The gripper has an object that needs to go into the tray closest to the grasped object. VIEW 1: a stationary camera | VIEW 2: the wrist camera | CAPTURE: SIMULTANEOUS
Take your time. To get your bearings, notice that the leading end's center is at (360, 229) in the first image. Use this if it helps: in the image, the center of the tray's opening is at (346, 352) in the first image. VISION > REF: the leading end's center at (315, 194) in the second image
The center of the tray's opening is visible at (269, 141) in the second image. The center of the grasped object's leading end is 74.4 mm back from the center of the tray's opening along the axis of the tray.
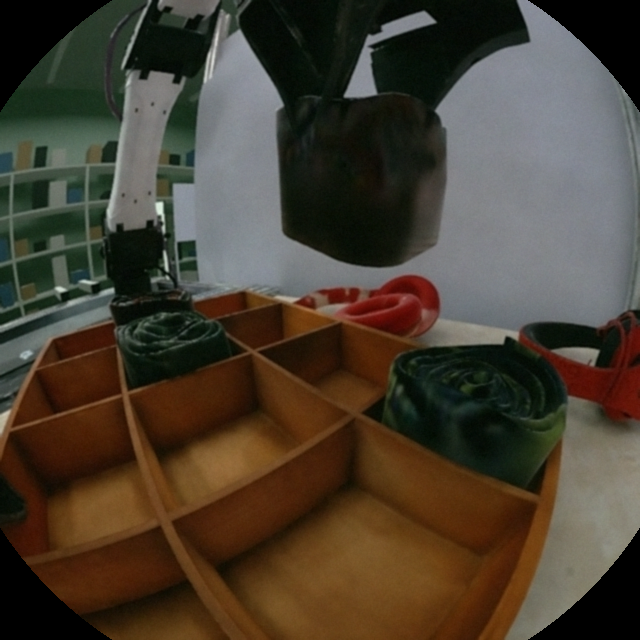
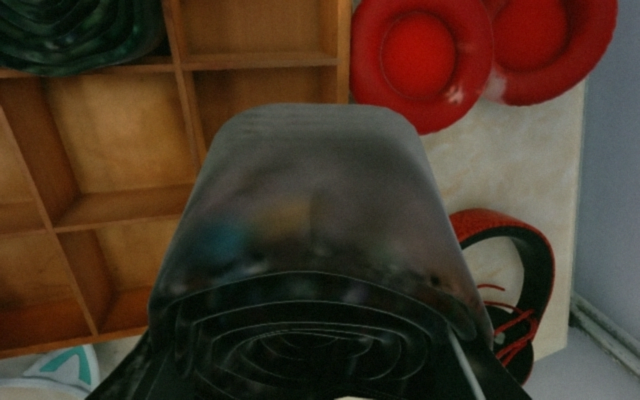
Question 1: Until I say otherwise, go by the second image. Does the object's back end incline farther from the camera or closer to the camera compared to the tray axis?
farther

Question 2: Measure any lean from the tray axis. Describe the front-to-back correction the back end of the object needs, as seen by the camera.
Leaning toward the camera

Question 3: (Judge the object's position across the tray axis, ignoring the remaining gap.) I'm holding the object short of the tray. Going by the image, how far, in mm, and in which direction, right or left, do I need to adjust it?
10.3 mm, left

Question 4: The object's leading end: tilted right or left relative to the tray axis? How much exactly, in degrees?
17.6 degrees right

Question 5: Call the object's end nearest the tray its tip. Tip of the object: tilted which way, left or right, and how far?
17.6° to the right
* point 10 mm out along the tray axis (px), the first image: (346, 338)
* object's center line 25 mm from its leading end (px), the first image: (364, 188)
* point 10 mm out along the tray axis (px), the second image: (271, 146)
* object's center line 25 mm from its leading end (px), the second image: (315, 242)
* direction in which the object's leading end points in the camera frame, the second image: [0.00, -0.69, 0.72]
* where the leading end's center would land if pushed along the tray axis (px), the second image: (287, 139)
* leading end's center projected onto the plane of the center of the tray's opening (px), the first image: (356, 347)

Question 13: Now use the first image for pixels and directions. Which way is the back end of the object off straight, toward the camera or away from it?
Toward the camera, by 20.4°.

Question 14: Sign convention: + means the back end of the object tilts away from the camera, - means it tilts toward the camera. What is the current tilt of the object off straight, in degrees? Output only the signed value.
-20.4

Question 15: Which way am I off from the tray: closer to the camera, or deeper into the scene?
Deeper into the scene.

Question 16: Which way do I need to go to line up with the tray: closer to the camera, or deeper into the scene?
Closer to the camera.

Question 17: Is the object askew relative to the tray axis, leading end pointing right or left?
left

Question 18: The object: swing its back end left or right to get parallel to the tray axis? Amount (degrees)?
4.2 degrees left
